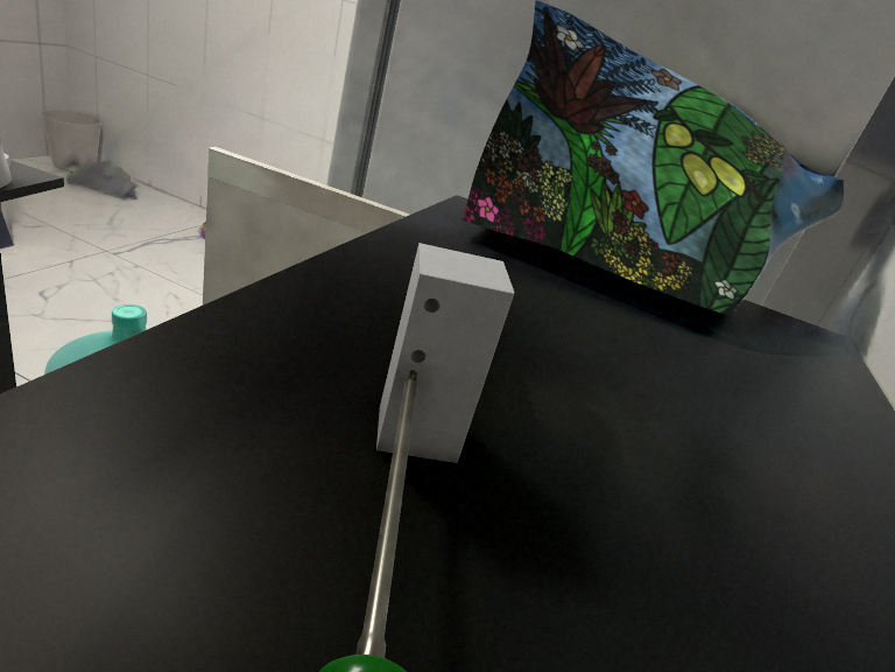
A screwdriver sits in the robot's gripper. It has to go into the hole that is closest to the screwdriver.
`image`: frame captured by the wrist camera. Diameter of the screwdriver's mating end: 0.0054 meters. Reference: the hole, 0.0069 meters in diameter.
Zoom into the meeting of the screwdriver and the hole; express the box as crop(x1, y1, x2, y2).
crop(350, 340, 470, 460)
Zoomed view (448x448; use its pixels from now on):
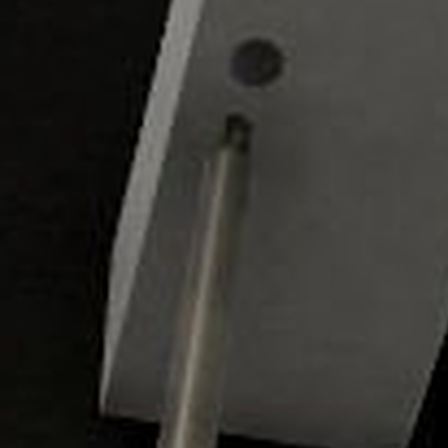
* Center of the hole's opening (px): (256, 63)
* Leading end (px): (236, 116)
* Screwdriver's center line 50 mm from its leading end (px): (200, 344)
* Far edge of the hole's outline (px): (256, 87)
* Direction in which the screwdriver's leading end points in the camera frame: [0.02, -0.41, 0.91]
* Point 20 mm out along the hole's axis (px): (258, 153)
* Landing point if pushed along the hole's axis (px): (236, 106)
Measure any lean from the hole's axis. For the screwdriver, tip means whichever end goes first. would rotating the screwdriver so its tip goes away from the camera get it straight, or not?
no
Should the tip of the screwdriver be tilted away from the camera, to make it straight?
No
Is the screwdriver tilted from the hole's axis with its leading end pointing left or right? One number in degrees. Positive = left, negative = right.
-4
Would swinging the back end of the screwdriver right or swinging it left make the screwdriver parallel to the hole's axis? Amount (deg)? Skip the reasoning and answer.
Right, 4°
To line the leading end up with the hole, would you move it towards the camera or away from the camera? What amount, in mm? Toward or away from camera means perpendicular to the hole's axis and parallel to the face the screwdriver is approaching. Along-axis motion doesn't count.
Towards, 6.3 mm
